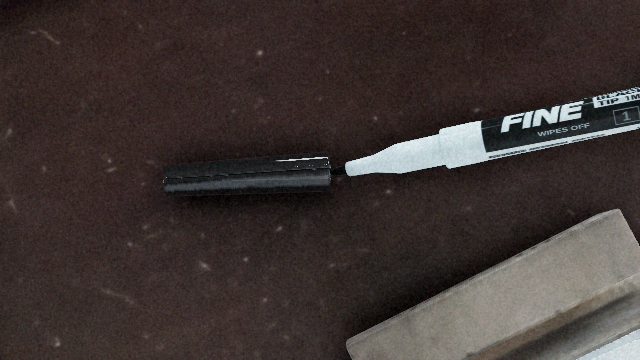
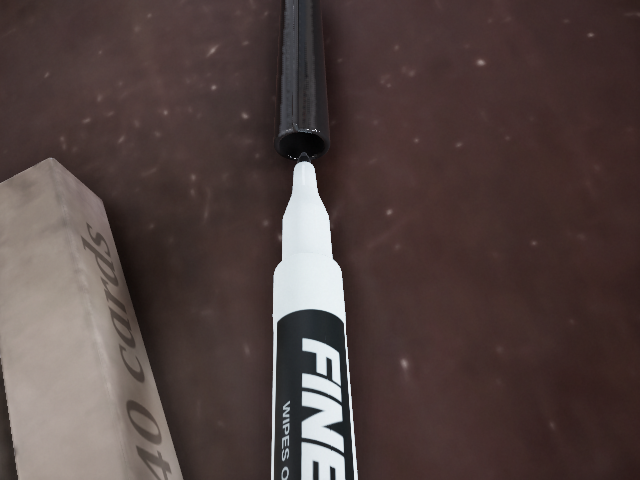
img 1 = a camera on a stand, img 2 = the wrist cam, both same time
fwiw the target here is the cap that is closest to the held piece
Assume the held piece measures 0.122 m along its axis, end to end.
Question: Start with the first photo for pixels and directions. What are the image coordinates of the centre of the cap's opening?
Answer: (329, 171)
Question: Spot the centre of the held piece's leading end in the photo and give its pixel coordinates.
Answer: (330, 173)
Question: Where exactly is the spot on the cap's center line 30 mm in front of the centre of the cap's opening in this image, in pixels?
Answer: (436, 165)
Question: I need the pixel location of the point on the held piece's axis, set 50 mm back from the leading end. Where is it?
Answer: (505, 135)
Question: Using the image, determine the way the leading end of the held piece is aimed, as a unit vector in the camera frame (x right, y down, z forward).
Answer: [-0.92, 0.19, 0.33]
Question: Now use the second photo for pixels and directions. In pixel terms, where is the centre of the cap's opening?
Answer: (301, 146)
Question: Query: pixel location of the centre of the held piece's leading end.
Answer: (303, 153)
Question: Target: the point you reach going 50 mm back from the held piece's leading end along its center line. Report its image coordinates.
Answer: (311, 363)
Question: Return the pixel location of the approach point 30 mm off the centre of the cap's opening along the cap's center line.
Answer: (303, 287)
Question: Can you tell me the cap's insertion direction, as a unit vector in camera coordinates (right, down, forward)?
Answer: [-0.02, -0.90, 0.44]
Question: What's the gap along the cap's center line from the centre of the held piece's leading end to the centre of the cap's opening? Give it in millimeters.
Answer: 0.1 mm
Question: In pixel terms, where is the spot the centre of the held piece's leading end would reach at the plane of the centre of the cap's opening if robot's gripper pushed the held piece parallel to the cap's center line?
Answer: (303, 152)
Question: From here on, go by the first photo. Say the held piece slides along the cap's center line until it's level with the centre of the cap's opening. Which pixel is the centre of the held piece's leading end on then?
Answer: (329, 173)
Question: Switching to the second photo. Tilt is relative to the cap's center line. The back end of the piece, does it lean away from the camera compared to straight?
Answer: No
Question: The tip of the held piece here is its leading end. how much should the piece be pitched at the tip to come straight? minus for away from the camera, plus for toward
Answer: +20°
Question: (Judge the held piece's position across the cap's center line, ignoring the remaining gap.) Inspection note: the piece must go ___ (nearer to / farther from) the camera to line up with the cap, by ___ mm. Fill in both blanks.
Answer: Nearer to, 2.2 mm
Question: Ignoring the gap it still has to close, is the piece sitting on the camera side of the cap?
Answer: No
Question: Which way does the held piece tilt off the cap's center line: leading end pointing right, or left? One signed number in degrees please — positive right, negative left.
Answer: -1
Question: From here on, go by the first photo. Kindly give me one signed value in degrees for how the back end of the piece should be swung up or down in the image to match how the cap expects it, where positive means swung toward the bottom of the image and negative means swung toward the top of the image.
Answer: +8°
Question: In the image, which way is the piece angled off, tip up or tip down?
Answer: Tip down
